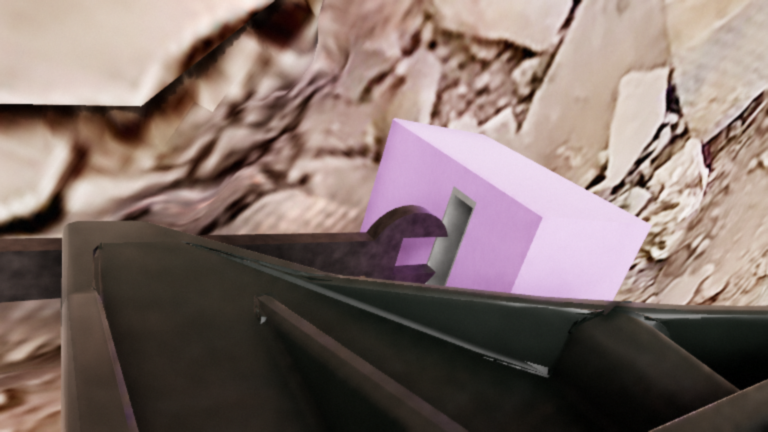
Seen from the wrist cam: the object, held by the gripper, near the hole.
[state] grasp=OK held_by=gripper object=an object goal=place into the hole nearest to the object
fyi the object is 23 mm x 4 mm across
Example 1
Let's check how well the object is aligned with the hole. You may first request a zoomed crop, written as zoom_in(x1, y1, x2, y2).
zoom_in(190, 40, 510, 360)
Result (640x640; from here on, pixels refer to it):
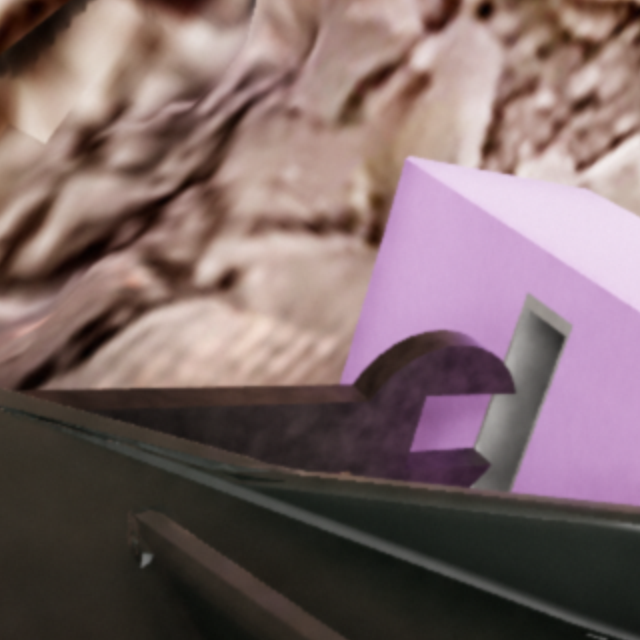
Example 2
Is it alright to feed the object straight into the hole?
Not yet. Tilt the object's back end 3° toward the top of the picture and 3° further from the camera, pivoting on its leading end. Then slide it straight in.
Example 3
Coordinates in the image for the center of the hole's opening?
(509, 420)
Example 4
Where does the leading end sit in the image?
(494, 421)
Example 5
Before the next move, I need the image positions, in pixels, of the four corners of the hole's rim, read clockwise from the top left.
(525, 306), (565, 336), (493, 532), (459, 494)
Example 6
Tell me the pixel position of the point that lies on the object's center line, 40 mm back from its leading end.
(191, 435)
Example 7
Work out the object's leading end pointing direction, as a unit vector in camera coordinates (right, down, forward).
[0.83, 0.00, 0.56]
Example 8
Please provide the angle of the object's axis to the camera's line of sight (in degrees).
50°
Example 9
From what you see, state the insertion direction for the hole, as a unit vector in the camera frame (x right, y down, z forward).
[0.86, 0.06, 0.51]
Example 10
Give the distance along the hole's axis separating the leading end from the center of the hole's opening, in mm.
2.4 mm
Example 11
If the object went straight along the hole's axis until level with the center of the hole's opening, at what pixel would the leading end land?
(509, 421)
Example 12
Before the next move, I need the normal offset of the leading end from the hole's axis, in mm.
0.1 mm
